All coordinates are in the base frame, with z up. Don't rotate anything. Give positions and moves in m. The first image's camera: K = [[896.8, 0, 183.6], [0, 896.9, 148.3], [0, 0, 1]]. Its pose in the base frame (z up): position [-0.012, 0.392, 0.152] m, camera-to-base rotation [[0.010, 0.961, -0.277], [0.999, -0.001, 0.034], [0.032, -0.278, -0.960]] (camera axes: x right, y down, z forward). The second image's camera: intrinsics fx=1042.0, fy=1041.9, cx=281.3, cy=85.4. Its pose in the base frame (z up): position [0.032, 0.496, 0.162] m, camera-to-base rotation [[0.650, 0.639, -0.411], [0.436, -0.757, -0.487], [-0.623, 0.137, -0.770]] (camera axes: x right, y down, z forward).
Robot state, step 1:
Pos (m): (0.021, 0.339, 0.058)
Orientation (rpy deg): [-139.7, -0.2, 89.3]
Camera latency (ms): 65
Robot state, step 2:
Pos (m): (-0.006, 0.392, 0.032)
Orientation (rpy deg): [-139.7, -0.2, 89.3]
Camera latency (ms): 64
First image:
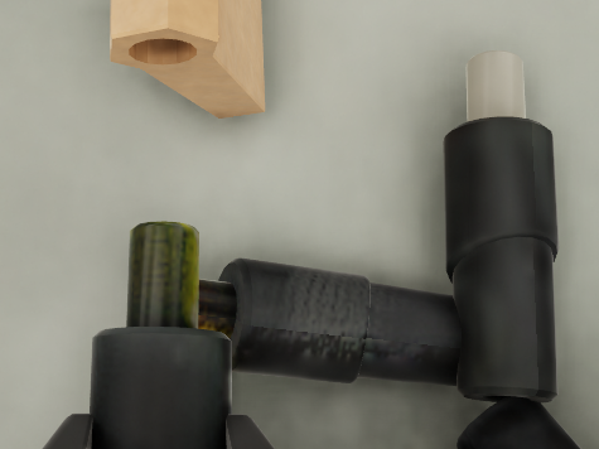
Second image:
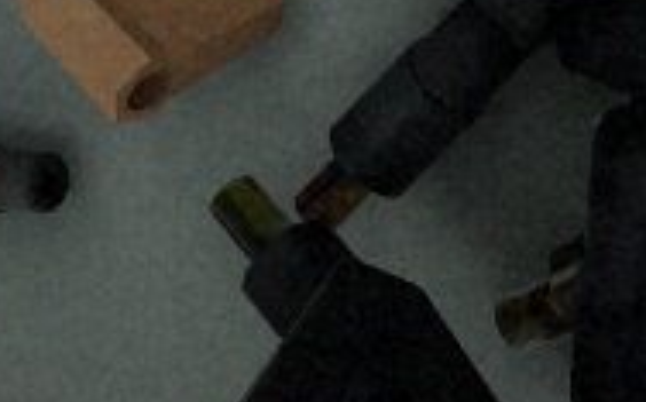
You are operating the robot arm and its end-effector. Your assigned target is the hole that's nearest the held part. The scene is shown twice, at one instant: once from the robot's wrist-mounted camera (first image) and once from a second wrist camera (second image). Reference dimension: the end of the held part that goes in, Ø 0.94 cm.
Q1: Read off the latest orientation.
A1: [-139.7, -0.2, 89.3]
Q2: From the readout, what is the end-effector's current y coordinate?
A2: 0.392 m
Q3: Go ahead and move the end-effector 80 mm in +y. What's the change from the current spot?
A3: (0.000, 0.080, 0.000)
